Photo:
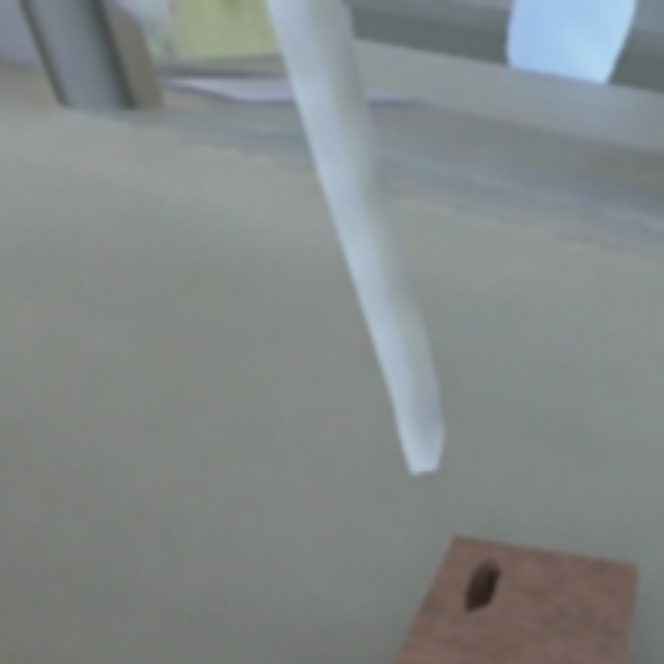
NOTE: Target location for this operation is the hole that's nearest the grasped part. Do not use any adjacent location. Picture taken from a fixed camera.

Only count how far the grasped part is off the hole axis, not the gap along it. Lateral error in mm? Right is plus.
-4.8 mm
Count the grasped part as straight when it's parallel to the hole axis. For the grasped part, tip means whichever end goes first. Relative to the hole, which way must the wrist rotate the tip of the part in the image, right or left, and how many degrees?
Left, 10 degrees
